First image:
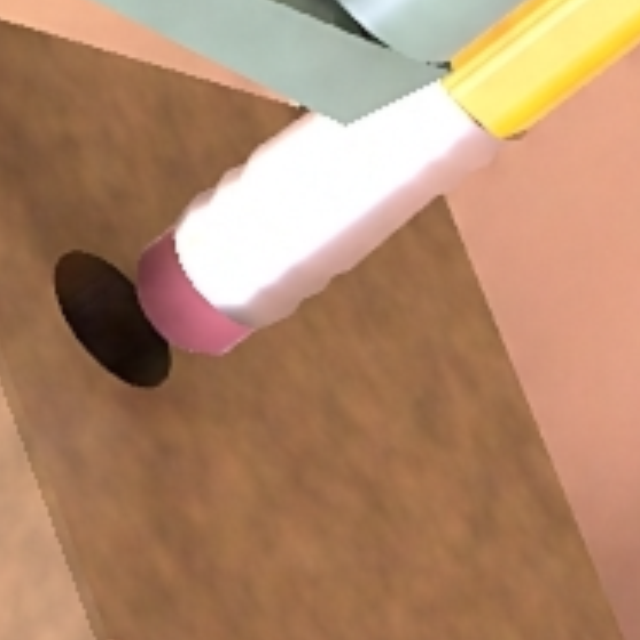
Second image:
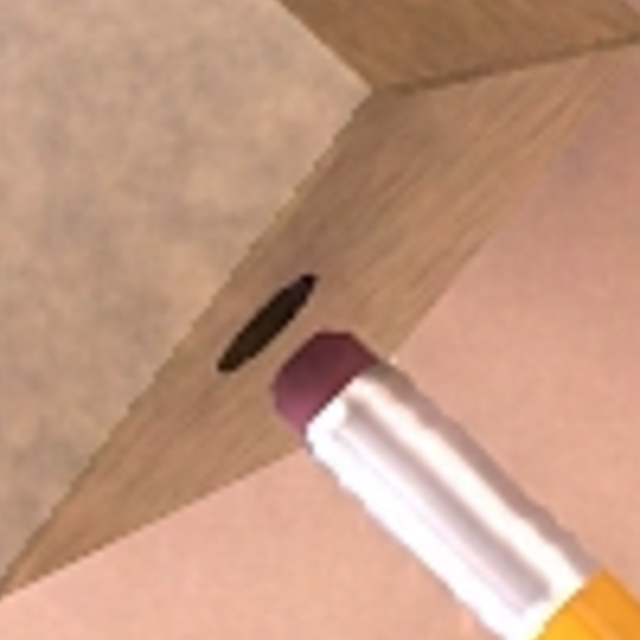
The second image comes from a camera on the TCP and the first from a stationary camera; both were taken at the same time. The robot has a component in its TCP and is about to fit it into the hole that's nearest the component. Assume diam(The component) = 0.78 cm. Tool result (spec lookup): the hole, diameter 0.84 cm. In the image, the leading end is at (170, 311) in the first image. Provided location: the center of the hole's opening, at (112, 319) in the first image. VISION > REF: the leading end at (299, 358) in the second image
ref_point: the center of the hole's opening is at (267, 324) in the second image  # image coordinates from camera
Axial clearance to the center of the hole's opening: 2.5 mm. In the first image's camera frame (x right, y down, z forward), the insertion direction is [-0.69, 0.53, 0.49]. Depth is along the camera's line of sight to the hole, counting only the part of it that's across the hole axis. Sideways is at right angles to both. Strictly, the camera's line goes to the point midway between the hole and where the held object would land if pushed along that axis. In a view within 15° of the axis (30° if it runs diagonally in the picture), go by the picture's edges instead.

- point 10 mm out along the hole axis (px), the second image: (383, 438)
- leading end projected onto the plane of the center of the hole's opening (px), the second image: (270, 330)
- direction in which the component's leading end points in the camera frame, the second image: [-0.69, -0.69, 0.21]
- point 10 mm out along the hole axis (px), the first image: (249, 214)
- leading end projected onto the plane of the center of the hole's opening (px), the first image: (135, 337)
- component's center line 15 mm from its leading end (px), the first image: (377, 152)
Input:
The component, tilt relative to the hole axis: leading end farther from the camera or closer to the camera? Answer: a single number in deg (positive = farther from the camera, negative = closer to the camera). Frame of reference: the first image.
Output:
0
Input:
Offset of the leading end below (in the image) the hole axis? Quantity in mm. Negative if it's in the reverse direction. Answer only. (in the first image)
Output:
+1
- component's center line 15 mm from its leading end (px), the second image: (475, 529)
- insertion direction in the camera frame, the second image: [-0.69, -0.70, 0.21]
